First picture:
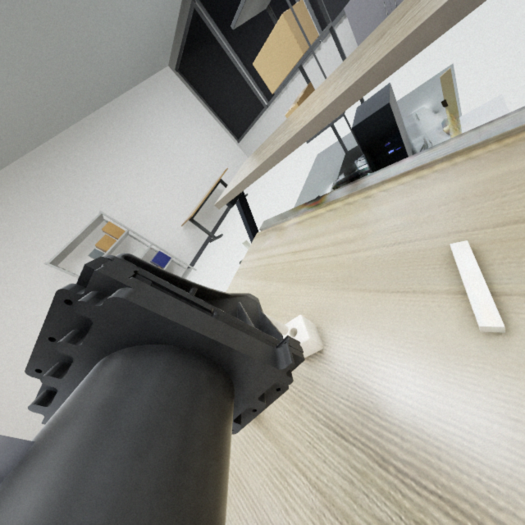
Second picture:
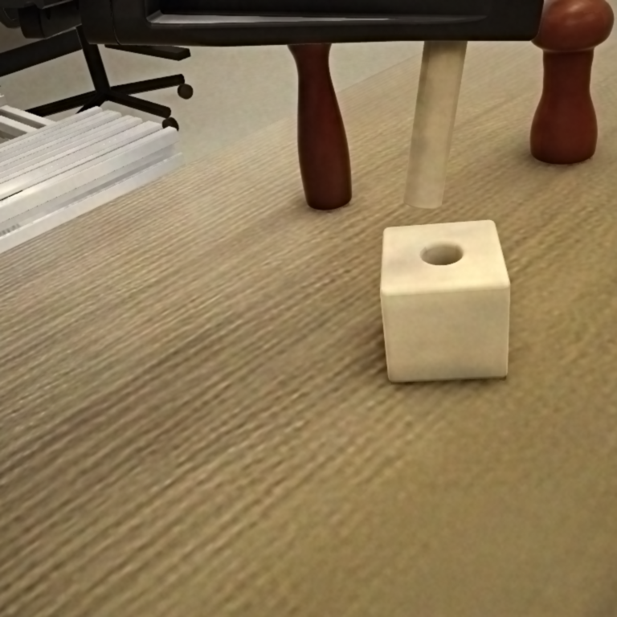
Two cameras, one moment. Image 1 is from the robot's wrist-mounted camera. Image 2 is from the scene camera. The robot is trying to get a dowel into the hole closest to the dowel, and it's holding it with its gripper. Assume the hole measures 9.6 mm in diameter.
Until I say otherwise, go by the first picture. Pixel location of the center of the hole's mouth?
(293, 332)
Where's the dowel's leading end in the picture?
(285, 331)
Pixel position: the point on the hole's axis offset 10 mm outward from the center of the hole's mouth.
(287, 328)
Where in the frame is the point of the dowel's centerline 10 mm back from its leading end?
(277, 326)
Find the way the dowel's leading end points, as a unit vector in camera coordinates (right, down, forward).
[0.80, 0.54, 0.26]
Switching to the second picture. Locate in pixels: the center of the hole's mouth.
(441, 252)
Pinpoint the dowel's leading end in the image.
(422, 203)
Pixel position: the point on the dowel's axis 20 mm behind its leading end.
(434, 116)
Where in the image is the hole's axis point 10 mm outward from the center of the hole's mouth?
(440, 215)
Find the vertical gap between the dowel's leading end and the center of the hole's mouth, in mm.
13.5
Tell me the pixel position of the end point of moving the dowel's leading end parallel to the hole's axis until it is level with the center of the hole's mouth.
(424, 253)
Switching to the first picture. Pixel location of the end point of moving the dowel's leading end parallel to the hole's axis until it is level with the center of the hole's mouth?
(293, 335)
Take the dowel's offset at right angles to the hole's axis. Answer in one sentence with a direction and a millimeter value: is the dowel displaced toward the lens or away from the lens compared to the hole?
It is displaced 3.0 mm toward the lens.
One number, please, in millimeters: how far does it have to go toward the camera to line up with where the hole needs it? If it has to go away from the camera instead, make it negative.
-3.0 mm
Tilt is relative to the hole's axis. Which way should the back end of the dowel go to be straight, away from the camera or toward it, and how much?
Toward the camera, 14.2 degrees.
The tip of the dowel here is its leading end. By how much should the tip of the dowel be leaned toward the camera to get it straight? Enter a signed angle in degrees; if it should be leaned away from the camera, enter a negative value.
-14.2°
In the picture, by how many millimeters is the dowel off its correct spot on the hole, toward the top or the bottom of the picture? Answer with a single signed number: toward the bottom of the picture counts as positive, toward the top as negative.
+2.7 mm
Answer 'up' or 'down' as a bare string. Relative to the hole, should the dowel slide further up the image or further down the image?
up
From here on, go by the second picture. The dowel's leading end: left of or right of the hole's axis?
left
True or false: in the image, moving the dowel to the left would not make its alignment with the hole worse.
False
